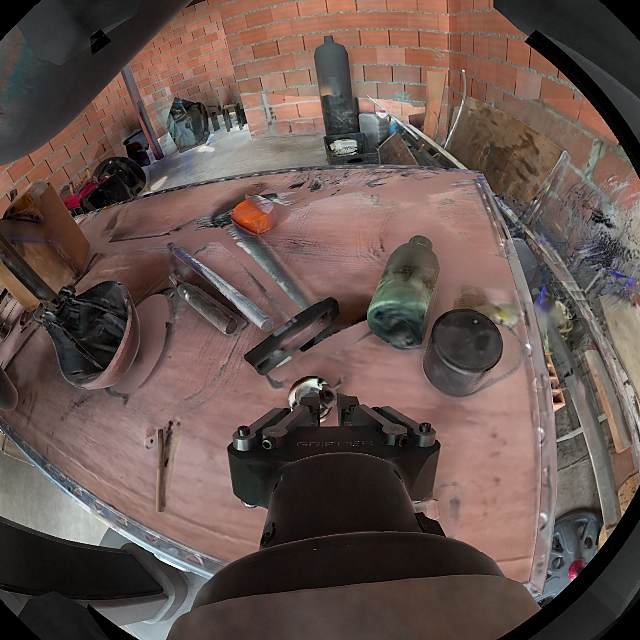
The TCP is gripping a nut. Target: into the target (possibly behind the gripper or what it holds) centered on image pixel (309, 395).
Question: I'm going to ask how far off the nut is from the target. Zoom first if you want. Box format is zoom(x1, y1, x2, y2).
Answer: zoom(260, 350, 380, 470)
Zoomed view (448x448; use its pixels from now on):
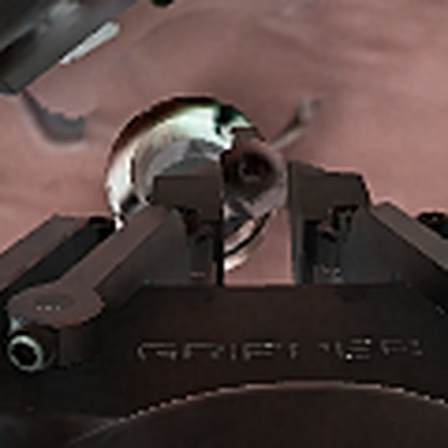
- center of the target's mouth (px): (186, 168)
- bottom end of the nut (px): (251, 188)
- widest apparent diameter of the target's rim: 112 px
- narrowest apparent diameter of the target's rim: 101 px
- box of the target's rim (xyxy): [132, 117, 242, 220]
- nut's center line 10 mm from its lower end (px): (252, 168)
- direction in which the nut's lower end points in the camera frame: [0.00, 0.66, 0.75]
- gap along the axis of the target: 0.75 cm
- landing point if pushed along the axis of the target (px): (254, 200)
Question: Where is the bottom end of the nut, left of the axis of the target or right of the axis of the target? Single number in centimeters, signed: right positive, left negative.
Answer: 1.19
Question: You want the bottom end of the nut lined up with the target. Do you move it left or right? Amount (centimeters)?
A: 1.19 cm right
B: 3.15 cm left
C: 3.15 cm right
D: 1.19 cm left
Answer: D
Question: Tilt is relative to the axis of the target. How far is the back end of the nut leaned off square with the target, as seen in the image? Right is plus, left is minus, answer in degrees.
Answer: 8°
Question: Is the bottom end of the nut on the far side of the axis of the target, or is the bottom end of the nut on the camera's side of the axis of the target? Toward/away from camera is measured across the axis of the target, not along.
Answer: camera's side
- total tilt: 9 deg
